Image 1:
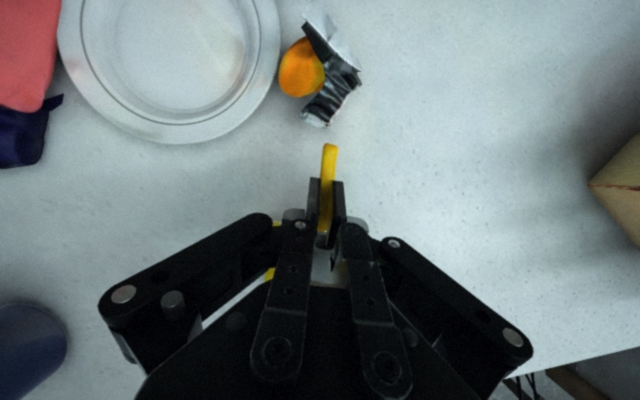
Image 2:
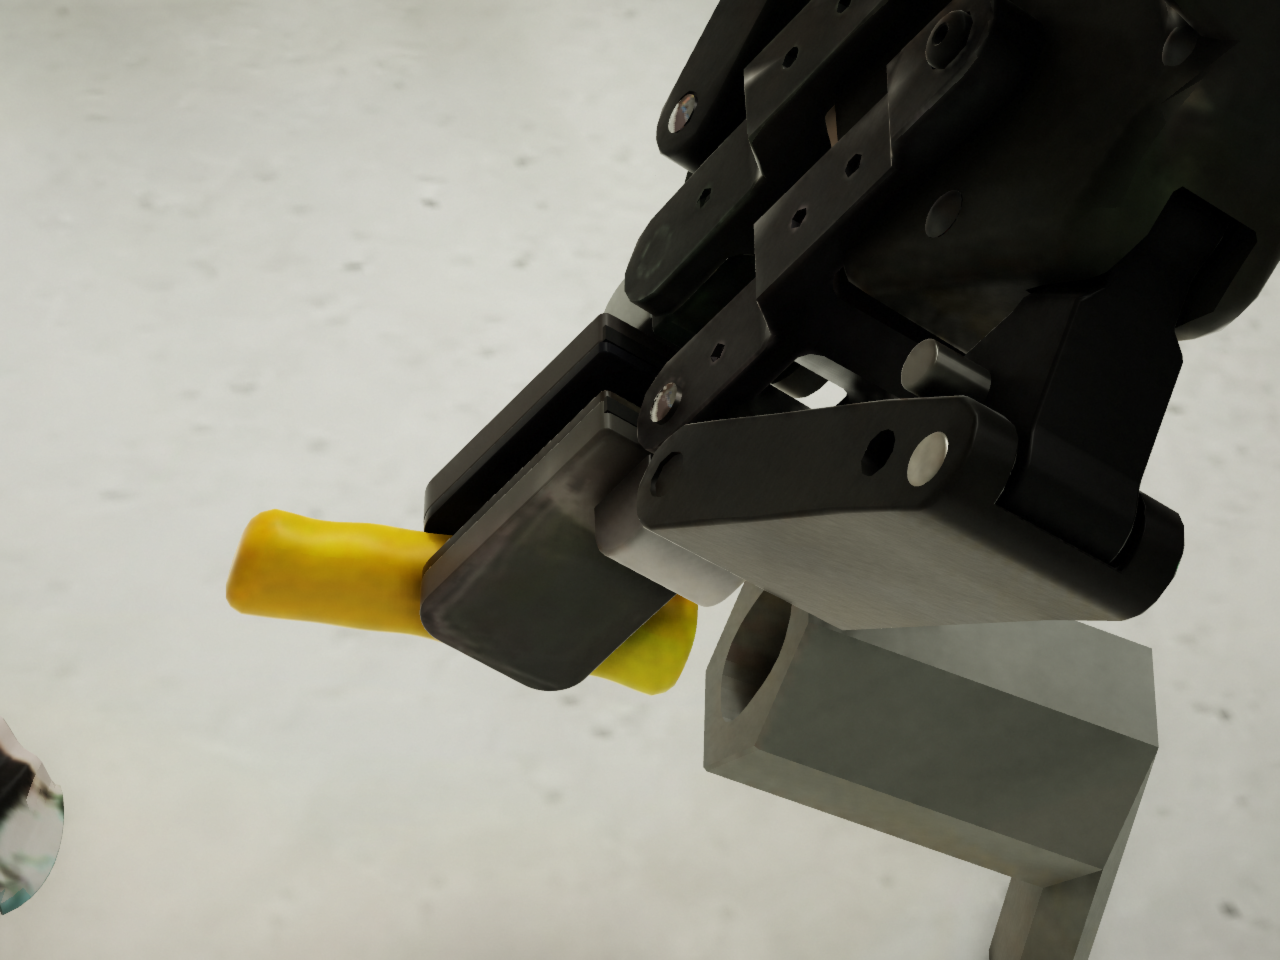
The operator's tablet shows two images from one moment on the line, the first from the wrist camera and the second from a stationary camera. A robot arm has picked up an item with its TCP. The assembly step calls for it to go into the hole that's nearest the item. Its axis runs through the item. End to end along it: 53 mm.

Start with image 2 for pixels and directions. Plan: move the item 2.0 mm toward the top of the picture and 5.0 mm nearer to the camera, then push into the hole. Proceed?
No. That move goes the wrong way. Swing the item's back end 8° toward the top of the picture and 5° nearer to the camera, pivoting on its leading end. Shift the item 2.0 mm toward the top of the picture and 5.0 mm further from the camera. Then guide it straight in.
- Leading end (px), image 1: [318, 229]
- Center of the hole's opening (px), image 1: [323, 241]
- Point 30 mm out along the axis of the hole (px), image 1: [332, 199]
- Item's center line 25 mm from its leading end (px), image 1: [324, 190]
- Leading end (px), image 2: [690, 642]
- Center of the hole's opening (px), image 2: [755, 647]
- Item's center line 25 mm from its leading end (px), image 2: [478, 602]
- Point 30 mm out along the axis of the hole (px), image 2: [519, 563]
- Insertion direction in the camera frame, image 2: [0.90, 0.33, 0.28]
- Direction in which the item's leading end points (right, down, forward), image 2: [0.96, 0.19, 0.20]
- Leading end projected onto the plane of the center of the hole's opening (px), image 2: [762, 668]
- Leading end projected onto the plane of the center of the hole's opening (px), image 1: [315, 242]

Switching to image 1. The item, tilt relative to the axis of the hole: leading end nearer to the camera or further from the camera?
Nearer

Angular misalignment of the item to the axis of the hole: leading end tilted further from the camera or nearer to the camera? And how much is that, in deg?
9° nearer
